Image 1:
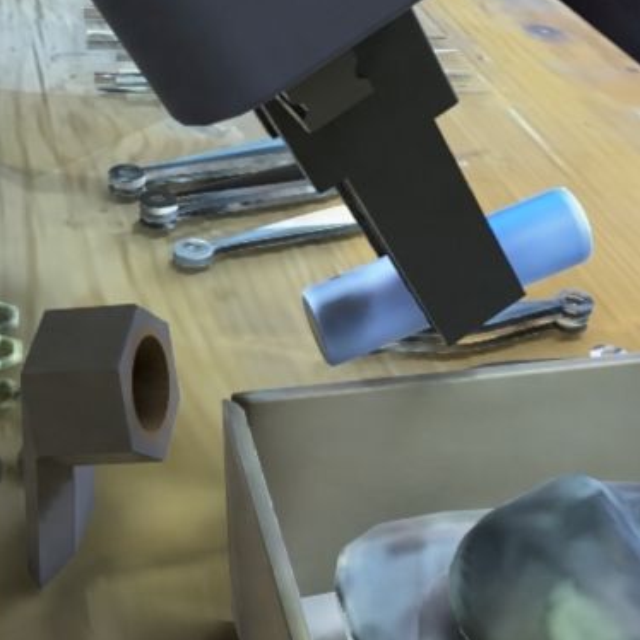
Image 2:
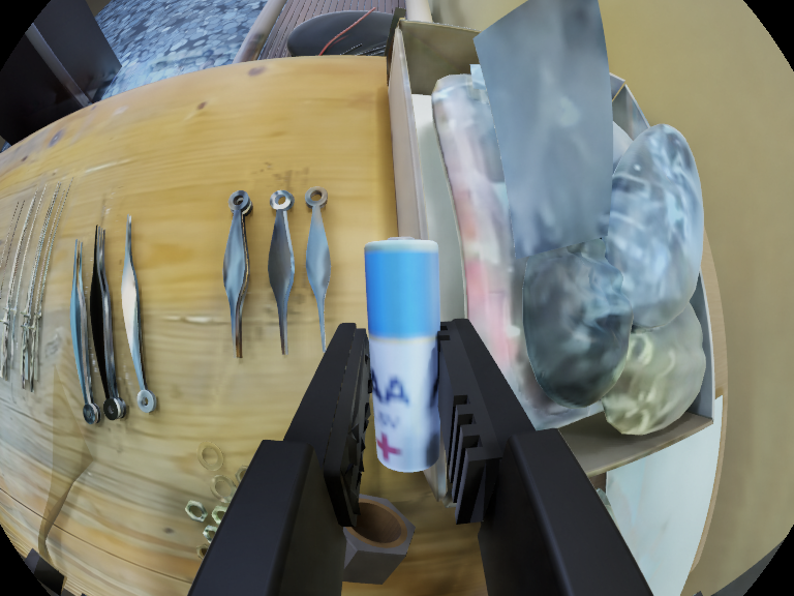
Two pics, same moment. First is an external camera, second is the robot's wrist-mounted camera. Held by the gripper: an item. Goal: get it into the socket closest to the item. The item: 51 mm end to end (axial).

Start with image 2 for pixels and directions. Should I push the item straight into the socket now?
No. Tilt the item's tail end 24° to the right and 14° away from the viewer, pivoting on its leading end. Shift the item 0.0011 m to the right and 0.0075 m away from the viewer. Then push it straight in.
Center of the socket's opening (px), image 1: (151, 383)
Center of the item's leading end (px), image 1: (314, 329)
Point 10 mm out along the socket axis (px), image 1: (205, 380)
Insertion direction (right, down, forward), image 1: [-0.98, 0.07, 0.19]
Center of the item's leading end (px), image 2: (408, 457)
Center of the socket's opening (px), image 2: (374, 521)
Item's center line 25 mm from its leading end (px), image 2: (405, 361)
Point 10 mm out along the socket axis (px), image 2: (387, 500)
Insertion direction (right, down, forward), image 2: [-0.42, 0.91, 0.04]
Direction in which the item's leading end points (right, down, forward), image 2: [0.04, 0.99, 0.13]
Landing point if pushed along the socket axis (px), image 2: (361, 533)
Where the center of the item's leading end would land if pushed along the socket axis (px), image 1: (147, 340)
